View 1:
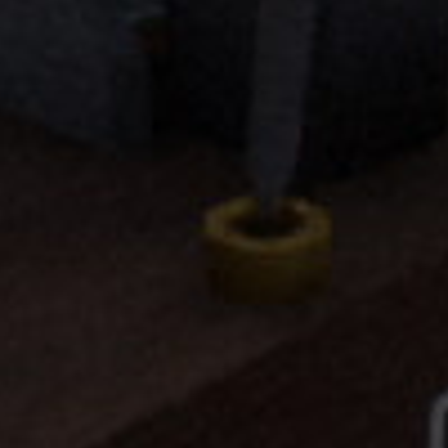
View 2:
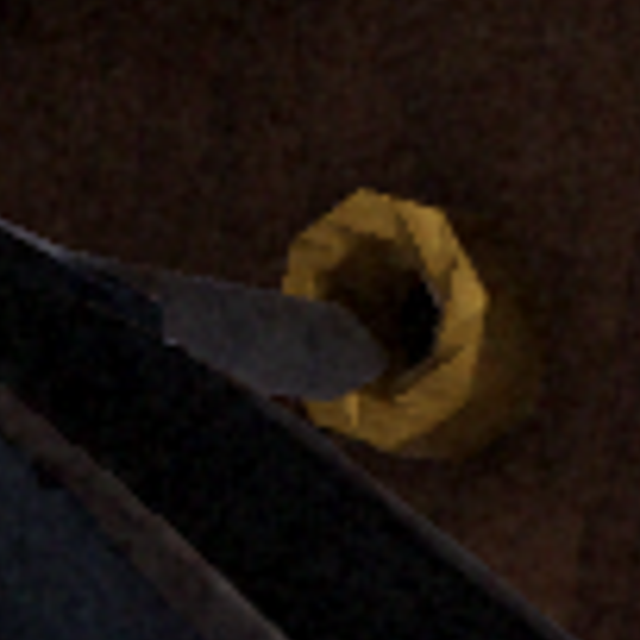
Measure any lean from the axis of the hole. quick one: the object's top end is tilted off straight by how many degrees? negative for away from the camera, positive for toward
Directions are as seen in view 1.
+4°
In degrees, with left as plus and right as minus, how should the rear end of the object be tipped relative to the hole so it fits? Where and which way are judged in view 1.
+6°
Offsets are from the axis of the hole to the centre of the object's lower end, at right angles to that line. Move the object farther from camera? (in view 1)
Yes
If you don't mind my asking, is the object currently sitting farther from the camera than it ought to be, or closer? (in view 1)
closer
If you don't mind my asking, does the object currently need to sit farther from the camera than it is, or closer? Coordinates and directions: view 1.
farther
